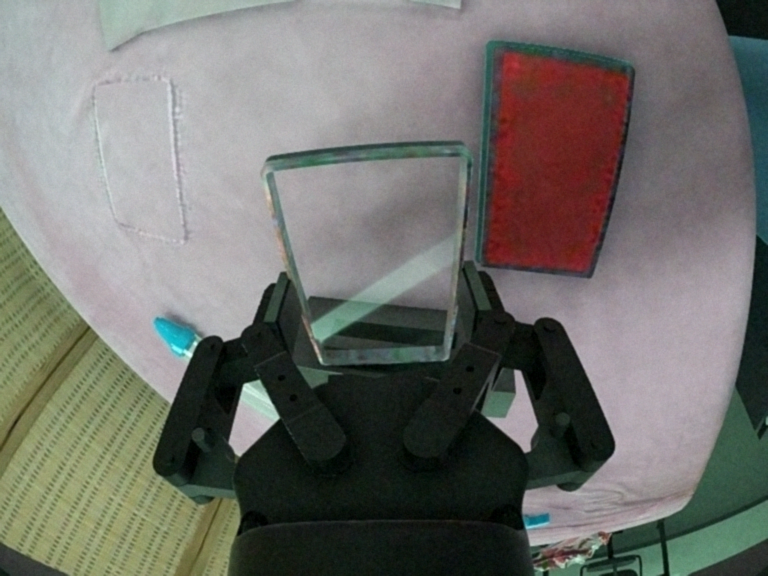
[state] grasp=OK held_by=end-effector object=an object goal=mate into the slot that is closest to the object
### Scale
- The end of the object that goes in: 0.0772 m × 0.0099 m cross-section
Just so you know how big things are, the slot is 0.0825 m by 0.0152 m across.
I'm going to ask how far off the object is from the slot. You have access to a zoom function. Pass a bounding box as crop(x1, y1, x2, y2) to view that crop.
crop(230, 30, 630, 430)
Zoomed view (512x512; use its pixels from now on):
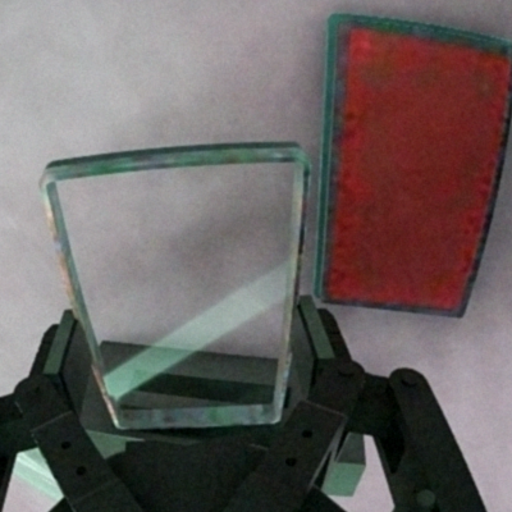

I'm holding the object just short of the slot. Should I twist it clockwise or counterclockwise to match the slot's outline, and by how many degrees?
Clockwise, 12 degrees.

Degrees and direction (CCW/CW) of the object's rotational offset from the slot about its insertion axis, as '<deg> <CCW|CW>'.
12 CCW

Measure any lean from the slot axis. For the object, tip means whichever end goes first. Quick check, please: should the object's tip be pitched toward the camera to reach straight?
Yes

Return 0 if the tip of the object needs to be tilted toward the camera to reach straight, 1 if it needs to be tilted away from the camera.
0

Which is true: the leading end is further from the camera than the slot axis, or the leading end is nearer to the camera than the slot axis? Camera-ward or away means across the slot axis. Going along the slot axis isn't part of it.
Further

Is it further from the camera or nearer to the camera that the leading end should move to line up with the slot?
Nearer
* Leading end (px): [197, 419]
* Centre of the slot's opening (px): [200, 427]
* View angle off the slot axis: 40°
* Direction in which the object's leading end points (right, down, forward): [0.02, 0.71, 0.71]
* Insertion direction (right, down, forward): [0.02, 0.79, 0.61]
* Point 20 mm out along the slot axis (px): [199, 397]
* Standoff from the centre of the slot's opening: 2.1 mm
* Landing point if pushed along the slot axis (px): [197, 422]
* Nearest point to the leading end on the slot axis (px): [200, 424]
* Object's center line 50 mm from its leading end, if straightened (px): [194, 334]
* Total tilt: 7°
